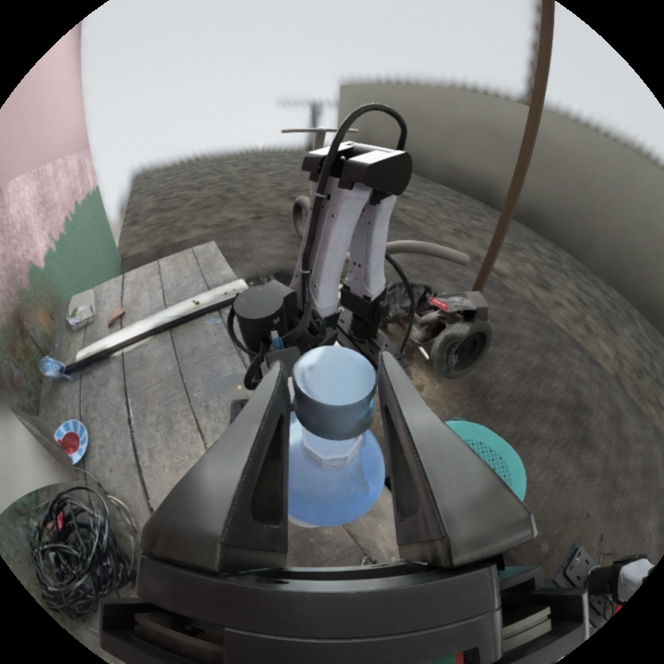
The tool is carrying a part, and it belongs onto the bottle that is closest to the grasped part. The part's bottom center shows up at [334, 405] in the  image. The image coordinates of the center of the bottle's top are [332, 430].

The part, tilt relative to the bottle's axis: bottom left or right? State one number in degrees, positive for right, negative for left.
0.7

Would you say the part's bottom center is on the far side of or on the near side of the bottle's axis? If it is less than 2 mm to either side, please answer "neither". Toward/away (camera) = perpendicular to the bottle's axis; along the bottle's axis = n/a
far side

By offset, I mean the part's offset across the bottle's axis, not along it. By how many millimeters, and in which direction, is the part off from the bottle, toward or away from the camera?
4 mm away from the camera

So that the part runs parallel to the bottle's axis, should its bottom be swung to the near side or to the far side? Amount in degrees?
far side, 5.4°

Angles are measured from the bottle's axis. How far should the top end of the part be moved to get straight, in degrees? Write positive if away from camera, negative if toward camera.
-5.4°

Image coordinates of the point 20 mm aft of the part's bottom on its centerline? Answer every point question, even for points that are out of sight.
[338, 373]

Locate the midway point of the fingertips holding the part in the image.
[332, 365]

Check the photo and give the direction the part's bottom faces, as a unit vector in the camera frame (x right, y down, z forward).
[-0.05, 0.77, 0.64]

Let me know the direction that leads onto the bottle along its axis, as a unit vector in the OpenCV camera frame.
[-0.05, 0.70, 0.71]

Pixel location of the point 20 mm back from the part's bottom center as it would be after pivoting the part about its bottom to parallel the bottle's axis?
[338, 377]

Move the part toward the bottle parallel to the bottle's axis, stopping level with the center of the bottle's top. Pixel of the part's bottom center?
[332, 422]
